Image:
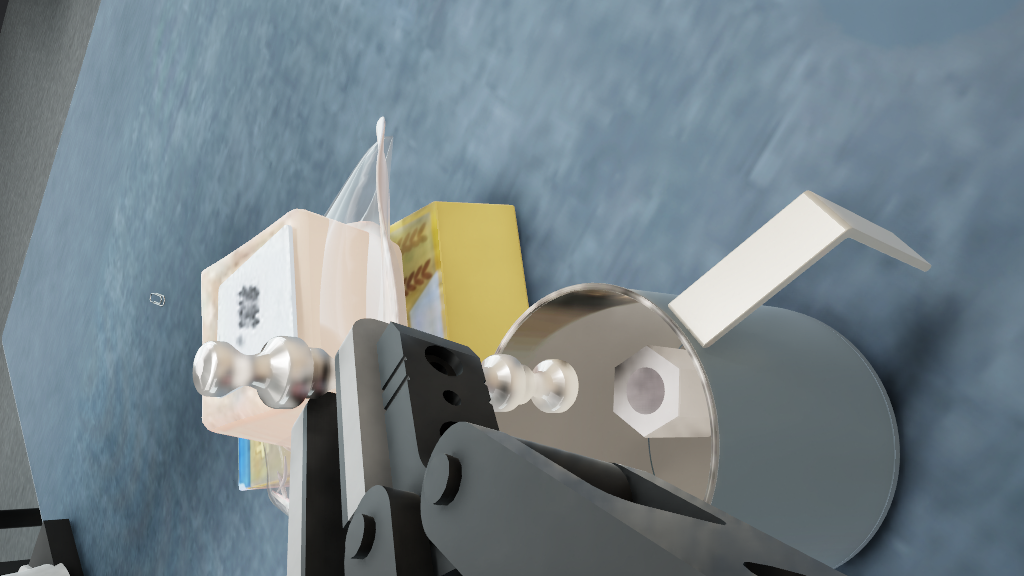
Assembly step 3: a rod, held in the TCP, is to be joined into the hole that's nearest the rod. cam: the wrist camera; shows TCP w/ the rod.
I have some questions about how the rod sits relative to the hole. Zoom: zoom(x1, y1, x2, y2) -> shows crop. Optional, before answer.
zoom(490, 176, 890, 576)
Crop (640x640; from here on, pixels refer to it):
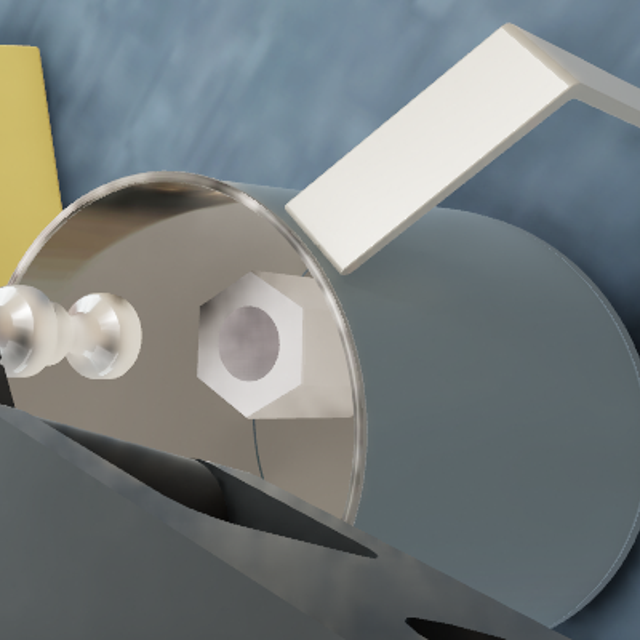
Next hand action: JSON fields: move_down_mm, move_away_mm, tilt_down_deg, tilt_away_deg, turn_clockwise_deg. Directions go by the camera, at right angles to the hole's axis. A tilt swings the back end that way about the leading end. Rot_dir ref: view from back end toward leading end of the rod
{"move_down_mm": -0.1, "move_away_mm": 9.3, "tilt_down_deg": 0, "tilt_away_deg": 0, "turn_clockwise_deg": 0}
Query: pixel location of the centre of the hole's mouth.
(248, 343)
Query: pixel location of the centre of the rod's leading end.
(112, 336)
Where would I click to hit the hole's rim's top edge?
(249, 306)
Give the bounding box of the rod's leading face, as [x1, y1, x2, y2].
[81, 294, 144, 379]
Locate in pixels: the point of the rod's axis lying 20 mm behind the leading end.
(6, 331)
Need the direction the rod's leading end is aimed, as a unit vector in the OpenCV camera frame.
[0.71, 0.12, 0.70]
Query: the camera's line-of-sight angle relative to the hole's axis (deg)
36°
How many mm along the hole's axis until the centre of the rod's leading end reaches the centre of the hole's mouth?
44.3 mm
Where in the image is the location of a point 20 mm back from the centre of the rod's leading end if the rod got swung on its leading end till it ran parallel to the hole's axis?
(6, 330)
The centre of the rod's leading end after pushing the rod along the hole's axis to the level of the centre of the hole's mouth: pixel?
(295, 347)
